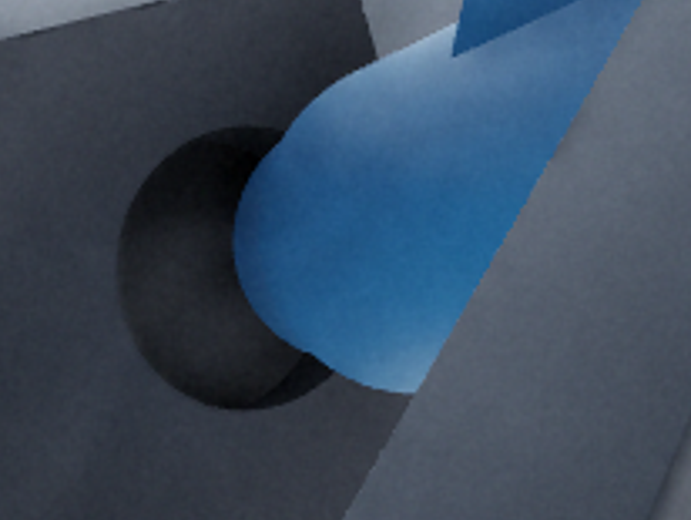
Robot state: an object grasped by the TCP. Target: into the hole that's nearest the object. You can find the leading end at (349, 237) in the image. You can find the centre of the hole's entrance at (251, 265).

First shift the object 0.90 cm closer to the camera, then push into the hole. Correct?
No. Tilt the object's rear end 12° farther from the camera, pivoting on its leading end. Then make that move, and push it straight in.
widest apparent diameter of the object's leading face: 244 px
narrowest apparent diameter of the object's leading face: 232 px
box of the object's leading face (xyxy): [230, 117, 464, 360]
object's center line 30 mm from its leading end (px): (453, 215)
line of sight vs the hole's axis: 27°
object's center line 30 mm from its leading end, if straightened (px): (518, 198)
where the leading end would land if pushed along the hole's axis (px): (335, 240)
